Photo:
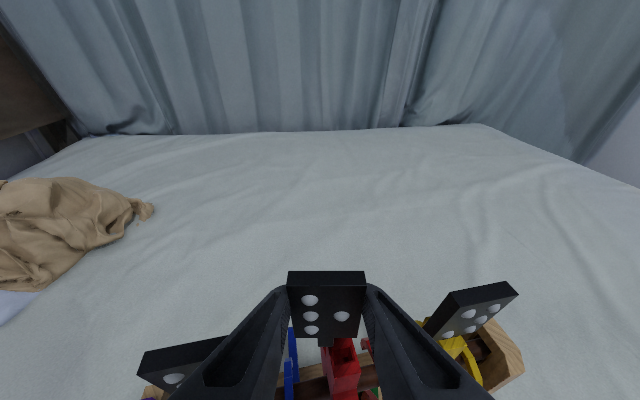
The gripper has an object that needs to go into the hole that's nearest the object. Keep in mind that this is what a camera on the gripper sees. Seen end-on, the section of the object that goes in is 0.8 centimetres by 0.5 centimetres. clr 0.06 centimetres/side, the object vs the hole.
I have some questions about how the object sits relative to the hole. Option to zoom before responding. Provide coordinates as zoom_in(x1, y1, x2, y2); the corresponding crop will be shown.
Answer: zoom_in(290, 290, 390, 390)
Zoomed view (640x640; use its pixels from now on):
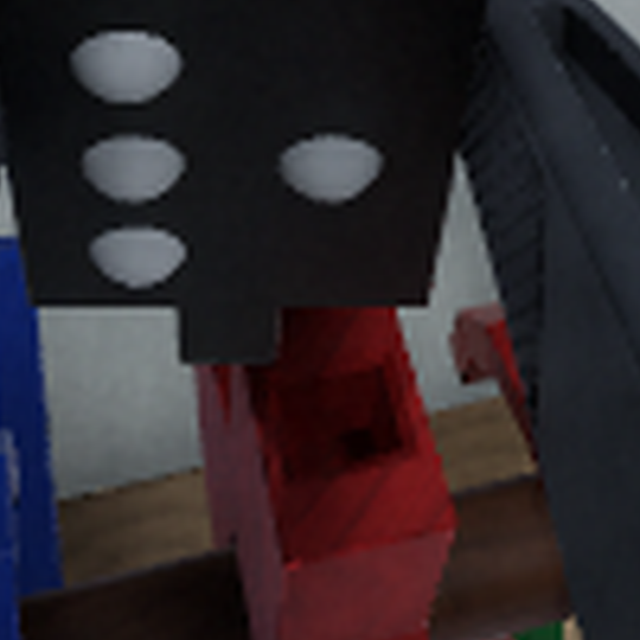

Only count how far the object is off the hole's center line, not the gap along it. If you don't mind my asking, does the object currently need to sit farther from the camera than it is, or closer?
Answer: closer

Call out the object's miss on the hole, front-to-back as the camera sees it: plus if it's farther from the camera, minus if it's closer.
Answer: +2.3 mm

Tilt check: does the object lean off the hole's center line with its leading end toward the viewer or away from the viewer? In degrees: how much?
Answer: 0°

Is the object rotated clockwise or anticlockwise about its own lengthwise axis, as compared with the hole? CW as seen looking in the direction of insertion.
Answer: Clockwise

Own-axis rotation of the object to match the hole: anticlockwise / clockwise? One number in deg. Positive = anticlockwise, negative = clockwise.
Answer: 11

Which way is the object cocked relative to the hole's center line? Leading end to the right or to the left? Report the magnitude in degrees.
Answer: Right, 1°
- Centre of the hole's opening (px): (340, 414)
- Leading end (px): (226, 345)
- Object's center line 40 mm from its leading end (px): (230, 80)
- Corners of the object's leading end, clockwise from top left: (184, 318), (267, 318), (269, 372), (184, 372)
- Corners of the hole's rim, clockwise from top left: (270, 379), (385, 353), (412, 450), (291, 478)
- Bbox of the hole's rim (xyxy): [270, 353, 412, 478]
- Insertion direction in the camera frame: [0.00, 0.82, 0.58]
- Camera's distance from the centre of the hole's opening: 14.0 cm
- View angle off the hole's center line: 20°
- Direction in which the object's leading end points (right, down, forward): [0.01, 0.82, 0.57]
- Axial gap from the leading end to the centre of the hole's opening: 3.1 mm
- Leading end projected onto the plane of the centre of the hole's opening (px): (225, 361)
